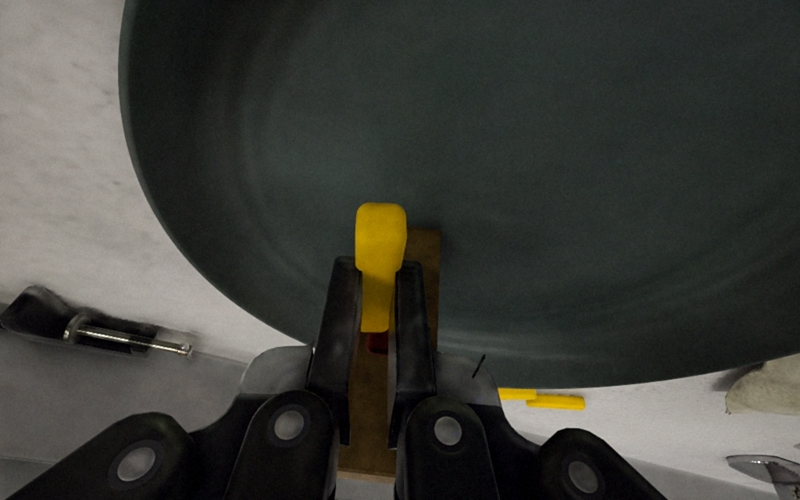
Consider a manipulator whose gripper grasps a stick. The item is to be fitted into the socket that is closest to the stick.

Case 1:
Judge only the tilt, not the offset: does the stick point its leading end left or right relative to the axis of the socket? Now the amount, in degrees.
0°

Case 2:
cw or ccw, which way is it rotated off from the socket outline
ccw

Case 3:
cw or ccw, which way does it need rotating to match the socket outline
cw

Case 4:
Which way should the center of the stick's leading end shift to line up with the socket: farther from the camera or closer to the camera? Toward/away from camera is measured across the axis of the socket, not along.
closer

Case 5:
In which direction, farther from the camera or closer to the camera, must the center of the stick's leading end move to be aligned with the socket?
closer

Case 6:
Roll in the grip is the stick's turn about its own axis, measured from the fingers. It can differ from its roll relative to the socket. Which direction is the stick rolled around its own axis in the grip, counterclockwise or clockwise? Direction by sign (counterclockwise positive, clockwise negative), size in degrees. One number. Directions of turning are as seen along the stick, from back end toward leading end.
3

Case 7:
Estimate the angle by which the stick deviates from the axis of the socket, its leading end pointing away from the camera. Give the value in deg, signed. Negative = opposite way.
1
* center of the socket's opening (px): (384, 337)
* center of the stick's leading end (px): (372, 318)
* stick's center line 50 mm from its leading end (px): (381, 225)
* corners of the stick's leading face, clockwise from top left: (357, 303), (388, 304), (388, 334), (356, 333)
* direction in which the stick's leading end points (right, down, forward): [-0.10, 0.56, 0.82]
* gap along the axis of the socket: 11 mm
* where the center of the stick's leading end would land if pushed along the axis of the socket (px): (371, 331)
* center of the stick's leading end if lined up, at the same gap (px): (386, 325)
